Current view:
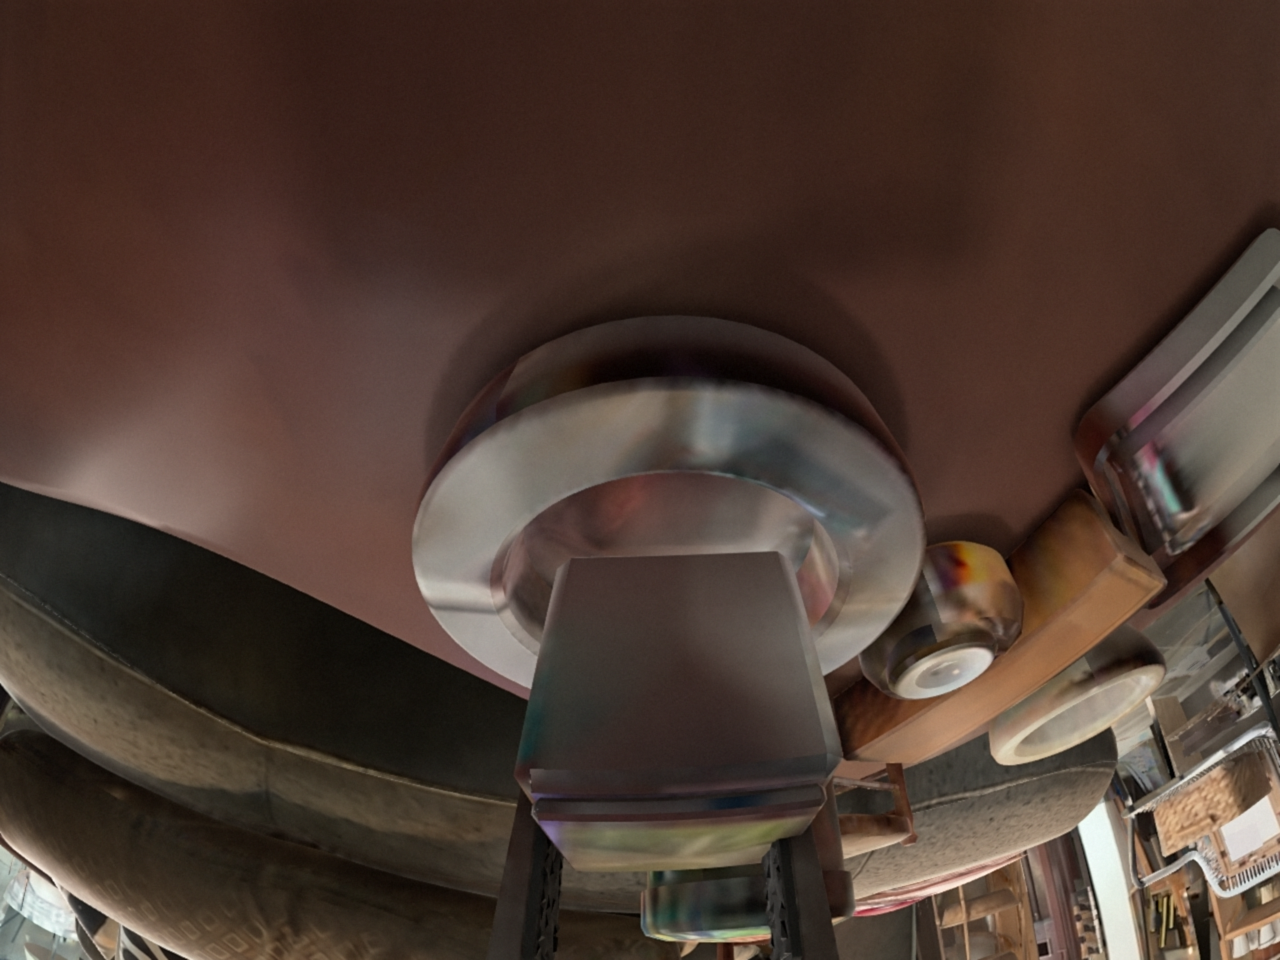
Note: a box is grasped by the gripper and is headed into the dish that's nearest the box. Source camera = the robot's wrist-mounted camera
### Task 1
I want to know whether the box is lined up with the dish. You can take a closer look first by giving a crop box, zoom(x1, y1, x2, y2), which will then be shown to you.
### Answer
zoom(250, 230, 970, 950)
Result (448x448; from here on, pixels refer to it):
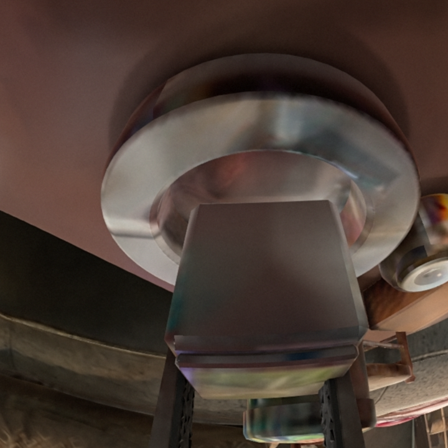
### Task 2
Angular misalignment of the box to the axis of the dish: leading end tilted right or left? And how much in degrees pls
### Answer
1° left
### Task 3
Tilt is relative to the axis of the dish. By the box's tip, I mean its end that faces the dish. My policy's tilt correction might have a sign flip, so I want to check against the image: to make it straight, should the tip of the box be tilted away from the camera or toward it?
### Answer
The tip should be tilted toward the camera.
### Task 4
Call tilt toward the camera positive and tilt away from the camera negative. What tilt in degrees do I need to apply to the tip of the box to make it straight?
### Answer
+2°
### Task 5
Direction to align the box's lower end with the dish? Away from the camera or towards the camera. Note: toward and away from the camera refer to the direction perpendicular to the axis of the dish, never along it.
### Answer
Away
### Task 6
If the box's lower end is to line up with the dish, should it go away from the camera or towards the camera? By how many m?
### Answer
0.0081 m away
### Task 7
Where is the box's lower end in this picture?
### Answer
(262, 246)
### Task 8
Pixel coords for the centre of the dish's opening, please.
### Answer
(262, 235)
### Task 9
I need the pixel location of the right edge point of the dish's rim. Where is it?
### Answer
(370, 229)
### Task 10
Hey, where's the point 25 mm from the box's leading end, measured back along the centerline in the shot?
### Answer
(265, 296)
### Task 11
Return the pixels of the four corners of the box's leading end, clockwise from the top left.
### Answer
(196, 201), (326, 194), (311, 277), (214, 282)
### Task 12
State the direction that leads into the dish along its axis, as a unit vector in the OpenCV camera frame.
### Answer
[0.01, -0.66, 0.75]
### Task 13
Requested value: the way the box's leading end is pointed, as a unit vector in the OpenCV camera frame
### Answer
[-0.01, -0.64, 0.77]
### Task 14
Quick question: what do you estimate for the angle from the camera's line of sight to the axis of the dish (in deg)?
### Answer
55
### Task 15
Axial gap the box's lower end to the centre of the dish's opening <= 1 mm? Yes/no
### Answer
No
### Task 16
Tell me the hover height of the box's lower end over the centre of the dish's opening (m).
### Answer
0.0116
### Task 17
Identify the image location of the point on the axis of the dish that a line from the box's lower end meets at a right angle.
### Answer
(262, 255)
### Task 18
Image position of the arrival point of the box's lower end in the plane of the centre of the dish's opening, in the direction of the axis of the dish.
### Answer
(261, 225)
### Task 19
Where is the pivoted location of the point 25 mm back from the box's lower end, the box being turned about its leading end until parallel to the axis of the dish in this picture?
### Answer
(263, 297)
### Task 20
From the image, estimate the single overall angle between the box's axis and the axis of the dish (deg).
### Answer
2
